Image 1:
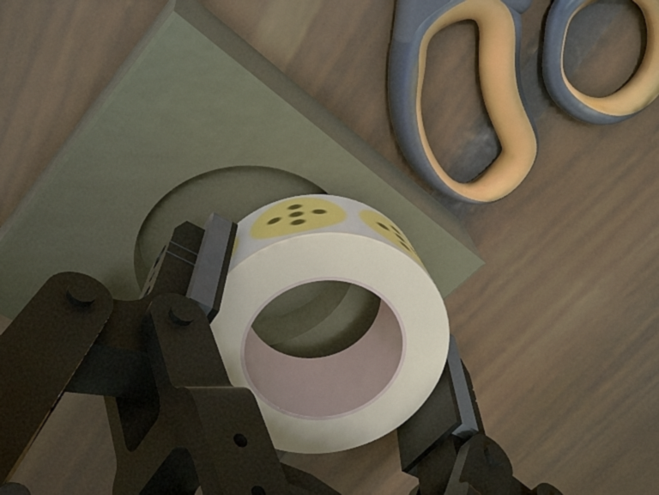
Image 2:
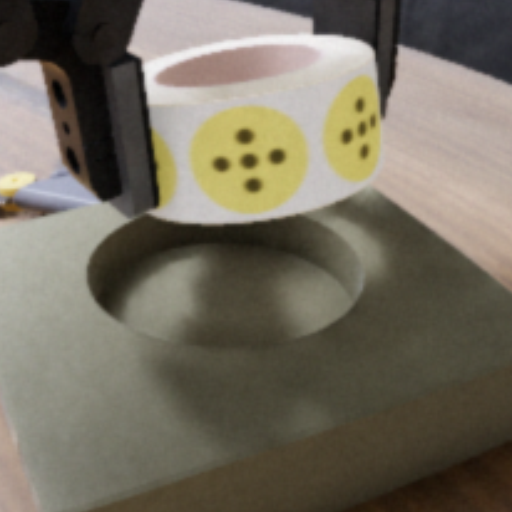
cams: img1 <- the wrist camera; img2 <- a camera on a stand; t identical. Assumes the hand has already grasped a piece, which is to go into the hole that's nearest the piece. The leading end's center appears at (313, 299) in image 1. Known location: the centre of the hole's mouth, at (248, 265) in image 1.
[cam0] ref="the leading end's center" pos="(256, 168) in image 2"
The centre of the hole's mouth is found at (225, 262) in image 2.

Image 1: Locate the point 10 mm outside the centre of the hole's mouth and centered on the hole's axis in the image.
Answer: (249, 285)
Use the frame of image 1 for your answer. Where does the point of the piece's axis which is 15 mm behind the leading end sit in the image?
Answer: (319, 326)
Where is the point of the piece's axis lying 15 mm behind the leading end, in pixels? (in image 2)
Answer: (246, 112)
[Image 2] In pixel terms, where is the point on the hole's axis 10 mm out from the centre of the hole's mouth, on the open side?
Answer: (225, 226)
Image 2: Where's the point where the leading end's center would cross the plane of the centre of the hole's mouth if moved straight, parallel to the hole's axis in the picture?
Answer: (254, 231)
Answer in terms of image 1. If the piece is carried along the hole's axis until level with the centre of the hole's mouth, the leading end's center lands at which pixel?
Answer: (306, 263)
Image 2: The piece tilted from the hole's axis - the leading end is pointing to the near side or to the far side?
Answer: near side
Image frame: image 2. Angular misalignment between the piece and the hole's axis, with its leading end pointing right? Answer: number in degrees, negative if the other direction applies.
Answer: 10
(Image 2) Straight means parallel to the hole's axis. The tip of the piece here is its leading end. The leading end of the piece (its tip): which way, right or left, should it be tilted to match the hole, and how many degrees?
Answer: Left, 10°
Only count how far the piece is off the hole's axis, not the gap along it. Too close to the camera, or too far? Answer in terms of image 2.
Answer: Too far.
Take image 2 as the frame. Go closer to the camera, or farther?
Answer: Closer.
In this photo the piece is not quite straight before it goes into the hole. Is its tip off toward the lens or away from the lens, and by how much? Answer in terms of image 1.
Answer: Away from the lens, 11°
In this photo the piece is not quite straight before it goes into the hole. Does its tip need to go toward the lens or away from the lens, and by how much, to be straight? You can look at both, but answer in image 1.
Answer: Toward the lens, 11°
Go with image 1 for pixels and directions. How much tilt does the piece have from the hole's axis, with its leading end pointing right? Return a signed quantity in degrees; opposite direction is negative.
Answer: 0
